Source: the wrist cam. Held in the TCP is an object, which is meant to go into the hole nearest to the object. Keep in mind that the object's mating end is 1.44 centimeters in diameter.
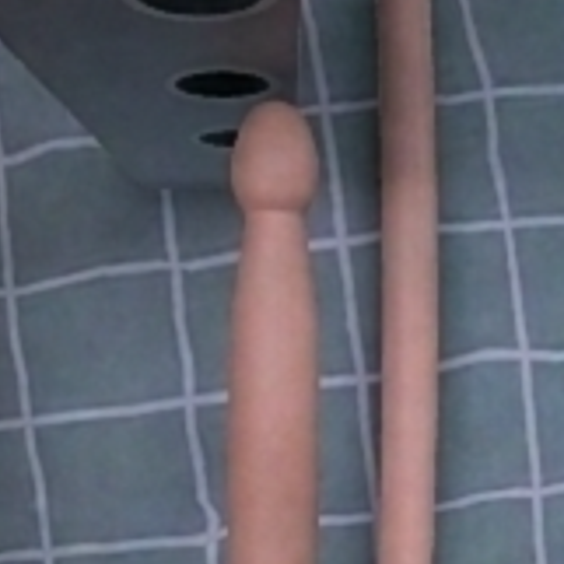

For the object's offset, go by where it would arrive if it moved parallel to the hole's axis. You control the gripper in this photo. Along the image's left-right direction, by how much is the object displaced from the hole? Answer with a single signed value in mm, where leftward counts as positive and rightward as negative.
-8.6 mm

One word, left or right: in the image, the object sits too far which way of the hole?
right
